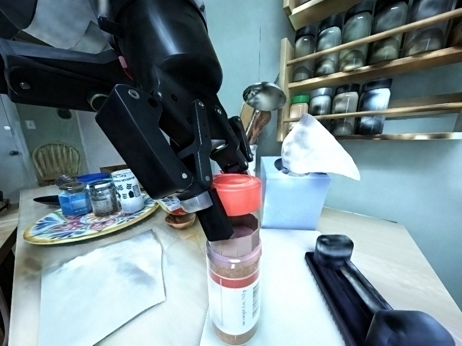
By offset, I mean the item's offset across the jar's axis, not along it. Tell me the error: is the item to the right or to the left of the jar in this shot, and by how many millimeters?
To the left, 2.3 millimeters
